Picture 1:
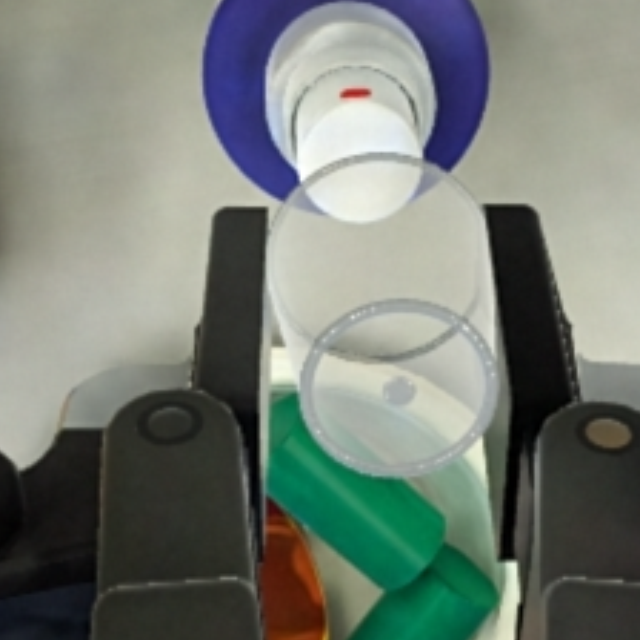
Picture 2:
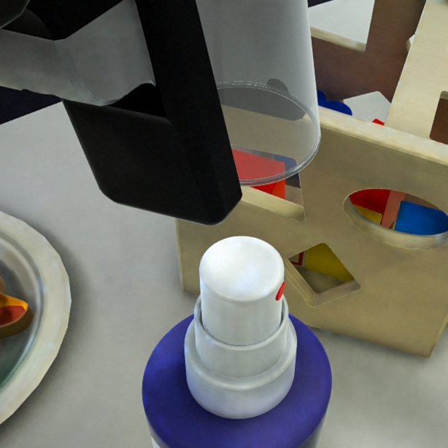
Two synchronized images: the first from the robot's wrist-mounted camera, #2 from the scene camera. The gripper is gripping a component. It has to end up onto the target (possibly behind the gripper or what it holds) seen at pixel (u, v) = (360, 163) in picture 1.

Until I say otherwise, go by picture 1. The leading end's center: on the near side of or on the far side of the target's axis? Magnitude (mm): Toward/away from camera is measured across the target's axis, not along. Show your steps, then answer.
Picture 1: leading end at [378, 259], target at [360, 163]
Picture 2: leading end at [243, 132], target at [242, 266]
Let g be the gap along the axis, d the offset away from picture 1's camera, and s the offset to the right in picture 1
s ≈ 0.2 mm
In picture 1 it looks 11.0 mm out along the axis: 0.28 g + 0.96 d = 11.0
In picture 2 it looks 22.7 mm out along the axis: 0.59 g + 0.24 d - 0.77 s = 22.7
Solving: g = 38.7 mm, d = 0.2 mm
Answer: 0.2 mm to the far side
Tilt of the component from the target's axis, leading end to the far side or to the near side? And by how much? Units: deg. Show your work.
If it were straight, the component would be seen about 20° from end-on
It's seen about 24° from end-on
Its tail end leans 24 - 20 = 4° to the far side, so its leading end points to the near side
Answer: 4° to the near side
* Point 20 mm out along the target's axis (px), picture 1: [368, 207]
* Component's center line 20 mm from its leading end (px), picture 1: [391, 338]
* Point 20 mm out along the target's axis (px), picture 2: [244, 204]
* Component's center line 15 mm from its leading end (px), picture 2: [239, 57]
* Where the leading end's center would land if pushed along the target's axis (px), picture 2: [240, 266]
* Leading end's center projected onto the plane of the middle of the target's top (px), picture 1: [362, 165]
